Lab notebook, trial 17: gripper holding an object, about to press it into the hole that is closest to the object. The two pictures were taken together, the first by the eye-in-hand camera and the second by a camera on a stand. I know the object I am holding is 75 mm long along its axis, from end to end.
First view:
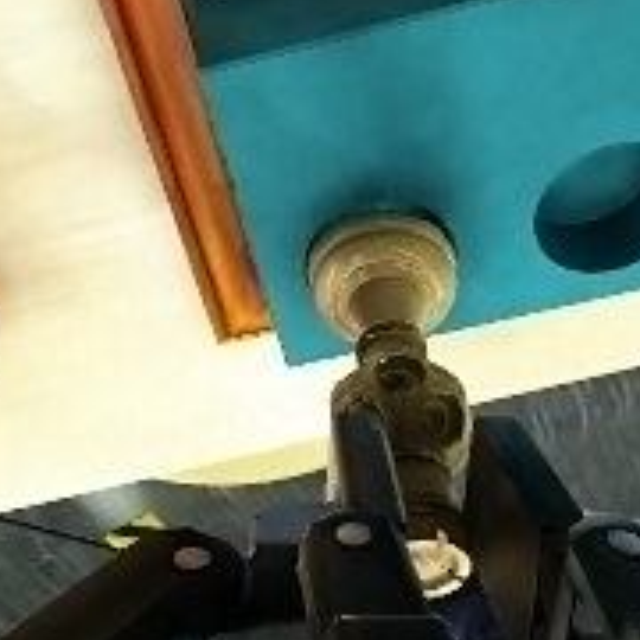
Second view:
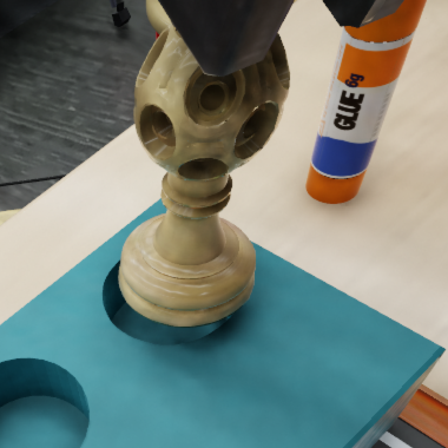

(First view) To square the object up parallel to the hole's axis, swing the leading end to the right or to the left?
left

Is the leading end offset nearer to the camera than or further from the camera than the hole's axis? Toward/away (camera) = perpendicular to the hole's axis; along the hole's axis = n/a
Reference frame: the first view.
nearer

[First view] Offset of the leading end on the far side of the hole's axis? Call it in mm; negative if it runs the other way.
-4.4
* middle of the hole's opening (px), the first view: (379, 264)
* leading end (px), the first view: (380, 268)
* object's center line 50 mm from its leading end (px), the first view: (404, 451)
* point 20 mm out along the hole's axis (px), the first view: (395, 325)
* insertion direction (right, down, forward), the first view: [-0.07, -0.65, 0.76]
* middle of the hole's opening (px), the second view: (168, 290)
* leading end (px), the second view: (184, 279)
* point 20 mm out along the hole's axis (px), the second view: (169, 230)
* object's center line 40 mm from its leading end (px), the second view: (202, 119)
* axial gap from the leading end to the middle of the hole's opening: 6.9 mm
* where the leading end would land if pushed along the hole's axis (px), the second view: (183, 298)
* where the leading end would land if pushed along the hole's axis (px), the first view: (374, 248)

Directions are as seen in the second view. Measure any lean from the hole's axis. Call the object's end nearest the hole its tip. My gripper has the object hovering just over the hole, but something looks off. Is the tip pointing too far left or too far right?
Too far left.

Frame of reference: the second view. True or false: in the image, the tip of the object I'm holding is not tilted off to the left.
False
